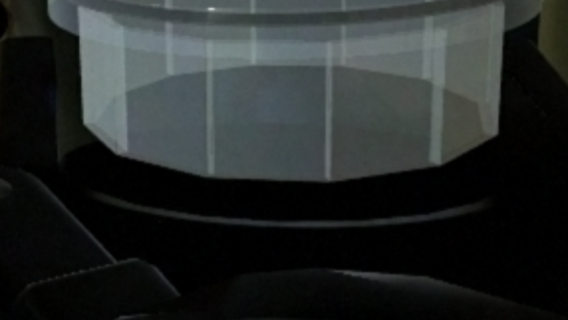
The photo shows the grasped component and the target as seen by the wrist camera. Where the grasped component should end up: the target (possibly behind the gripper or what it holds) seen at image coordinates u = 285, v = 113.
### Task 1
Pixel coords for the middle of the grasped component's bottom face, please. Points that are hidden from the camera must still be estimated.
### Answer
[280, 165]
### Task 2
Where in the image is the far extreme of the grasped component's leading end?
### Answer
[280, 122]
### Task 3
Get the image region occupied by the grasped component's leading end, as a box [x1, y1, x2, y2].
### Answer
[51, 122, 528, 228]
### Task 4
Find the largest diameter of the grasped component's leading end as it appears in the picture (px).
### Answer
476
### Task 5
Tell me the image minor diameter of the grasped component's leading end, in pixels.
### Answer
105
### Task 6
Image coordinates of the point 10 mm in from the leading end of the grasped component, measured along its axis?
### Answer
[279, 245]
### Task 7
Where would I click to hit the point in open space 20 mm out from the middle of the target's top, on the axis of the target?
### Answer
[284, 264]
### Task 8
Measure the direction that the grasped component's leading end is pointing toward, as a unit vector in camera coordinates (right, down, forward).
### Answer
[-0.02, -0.98, -0.19]
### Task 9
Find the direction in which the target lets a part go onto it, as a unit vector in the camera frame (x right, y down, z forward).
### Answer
[-0.06, -0.95, -0.30]
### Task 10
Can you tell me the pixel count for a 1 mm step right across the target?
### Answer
8.4
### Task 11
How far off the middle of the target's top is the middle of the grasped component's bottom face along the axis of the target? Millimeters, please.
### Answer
5.4 mm
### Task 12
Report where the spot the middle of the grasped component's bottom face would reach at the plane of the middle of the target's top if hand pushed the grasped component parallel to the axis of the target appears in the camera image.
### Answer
[280, 123]
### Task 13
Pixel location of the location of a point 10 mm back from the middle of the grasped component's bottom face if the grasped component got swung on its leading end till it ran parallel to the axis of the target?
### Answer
[280, 242]
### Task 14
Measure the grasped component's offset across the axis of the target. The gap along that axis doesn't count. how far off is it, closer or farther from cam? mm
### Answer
closer, 4.1 mm
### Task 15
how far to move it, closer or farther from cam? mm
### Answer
farther, 4.1 mm
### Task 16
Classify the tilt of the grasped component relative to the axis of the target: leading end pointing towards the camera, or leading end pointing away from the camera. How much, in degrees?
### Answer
7° away
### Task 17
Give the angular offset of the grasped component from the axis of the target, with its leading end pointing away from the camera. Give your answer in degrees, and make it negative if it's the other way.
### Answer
7
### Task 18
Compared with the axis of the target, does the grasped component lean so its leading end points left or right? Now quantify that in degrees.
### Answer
1° right
